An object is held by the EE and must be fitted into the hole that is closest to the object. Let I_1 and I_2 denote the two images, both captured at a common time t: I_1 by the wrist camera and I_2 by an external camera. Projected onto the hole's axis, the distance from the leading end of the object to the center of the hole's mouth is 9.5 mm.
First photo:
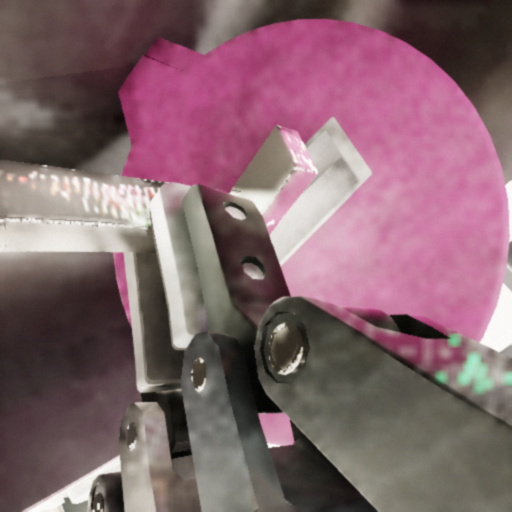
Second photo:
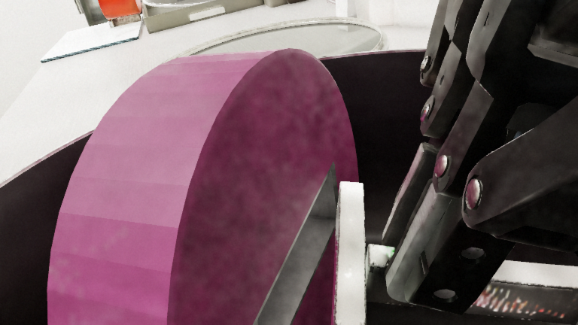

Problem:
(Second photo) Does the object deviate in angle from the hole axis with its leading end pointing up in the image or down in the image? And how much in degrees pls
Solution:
down, 2°
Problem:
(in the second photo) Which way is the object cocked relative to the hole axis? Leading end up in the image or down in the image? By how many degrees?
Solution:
down, 2°
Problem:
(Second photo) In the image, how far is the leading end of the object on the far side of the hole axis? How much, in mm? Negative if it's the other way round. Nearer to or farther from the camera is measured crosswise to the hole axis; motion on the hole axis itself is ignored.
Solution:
0.3
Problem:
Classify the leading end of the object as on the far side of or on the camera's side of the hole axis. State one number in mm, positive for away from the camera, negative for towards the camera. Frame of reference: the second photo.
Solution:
0.3
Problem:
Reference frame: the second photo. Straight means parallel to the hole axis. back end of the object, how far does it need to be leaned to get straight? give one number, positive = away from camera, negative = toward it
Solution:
-21°
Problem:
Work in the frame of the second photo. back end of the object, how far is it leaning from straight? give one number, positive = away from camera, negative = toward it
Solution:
+21°
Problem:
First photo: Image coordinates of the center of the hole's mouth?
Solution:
(266,234)
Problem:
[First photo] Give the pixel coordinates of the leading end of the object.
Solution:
(250,234)
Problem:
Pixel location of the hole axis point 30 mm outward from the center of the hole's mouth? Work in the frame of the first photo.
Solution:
(209,229)
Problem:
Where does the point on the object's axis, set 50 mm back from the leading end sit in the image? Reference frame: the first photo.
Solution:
(57,224)
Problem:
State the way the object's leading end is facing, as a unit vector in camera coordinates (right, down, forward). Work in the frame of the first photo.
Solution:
[0.74, 0.00, 0.67]
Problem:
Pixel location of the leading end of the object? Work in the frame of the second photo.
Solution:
(334,259)
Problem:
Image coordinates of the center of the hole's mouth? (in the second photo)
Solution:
(304,256)
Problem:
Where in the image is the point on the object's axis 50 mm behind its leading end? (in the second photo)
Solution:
(508,277)
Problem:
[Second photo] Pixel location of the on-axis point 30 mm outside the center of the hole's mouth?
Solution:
(404,270)
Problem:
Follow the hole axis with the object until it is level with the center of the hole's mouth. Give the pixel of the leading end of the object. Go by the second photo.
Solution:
(304,255)
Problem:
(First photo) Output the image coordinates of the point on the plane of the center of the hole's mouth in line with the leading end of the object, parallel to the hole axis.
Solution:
(265,235)
